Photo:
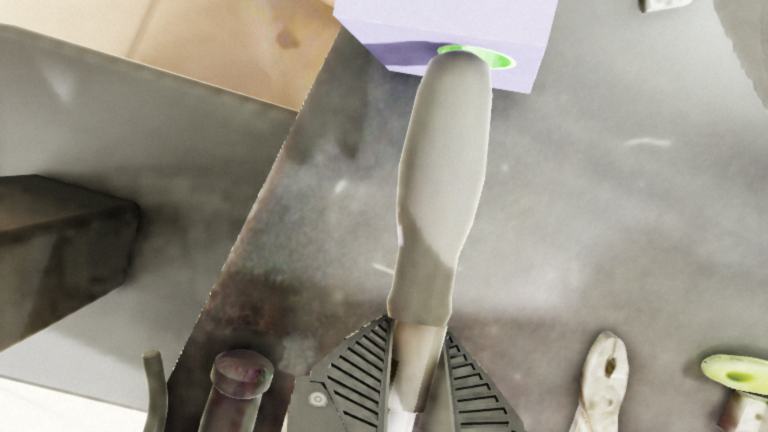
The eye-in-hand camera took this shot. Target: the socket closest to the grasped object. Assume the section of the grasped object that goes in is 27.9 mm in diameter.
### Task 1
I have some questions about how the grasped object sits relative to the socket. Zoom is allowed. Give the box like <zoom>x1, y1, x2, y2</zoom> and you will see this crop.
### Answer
<zoom>300, 0, 650, 350</zoom>
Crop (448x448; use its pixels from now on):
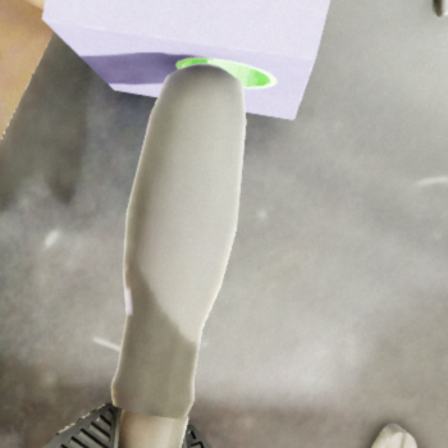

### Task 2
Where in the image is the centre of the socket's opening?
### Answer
(225, 74)

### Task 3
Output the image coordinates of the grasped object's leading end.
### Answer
(207, 73)

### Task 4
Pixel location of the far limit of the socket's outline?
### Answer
(222, 84)

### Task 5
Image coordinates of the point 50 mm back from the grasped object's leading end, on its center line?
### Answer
(176, 226)

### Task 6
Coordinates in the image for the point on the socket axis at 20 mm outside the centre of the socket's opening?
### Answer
(211, 136)

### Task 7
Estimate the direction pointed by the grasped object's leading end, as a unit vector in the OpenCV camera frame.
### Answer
[0.21, -0.97, 0.10]

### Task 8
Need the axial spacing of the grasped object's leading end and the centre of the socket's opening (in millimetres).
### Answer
2 mm

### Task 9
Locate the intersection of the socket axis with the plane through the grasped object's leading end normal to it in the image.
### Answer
(224, 81)

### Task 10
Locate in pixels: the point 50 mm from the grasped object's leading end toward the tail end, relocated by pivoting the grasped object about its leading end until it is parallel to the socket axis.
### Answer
(172, 228)

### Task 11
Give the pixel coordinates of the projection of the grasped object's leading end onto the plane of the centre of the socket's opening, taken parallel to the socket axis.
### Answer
(209, 66)

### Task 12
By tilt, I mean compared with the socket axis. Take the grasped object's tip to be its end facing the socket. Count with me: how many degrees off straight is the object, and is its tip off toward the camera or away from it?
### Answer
13 degrees, away from the camera.

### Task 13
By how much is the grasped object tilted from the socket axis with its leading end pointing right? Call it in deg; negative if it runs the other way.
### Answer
-1

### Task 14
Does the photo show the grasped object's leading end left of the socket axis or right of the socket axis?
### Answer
Left

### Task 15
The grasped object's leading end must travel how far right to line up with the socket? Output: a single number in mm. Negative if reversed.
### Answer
6

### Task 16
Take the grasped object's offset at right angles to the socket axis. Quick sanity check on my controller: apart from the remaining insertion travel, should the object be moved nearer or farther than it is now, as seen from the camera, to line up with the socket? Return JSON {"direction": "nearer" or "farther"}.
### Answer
{"direction": "farther"}

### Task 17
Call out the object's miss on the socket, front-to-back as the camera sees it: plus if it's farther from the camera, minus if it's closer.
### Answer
-6 mm
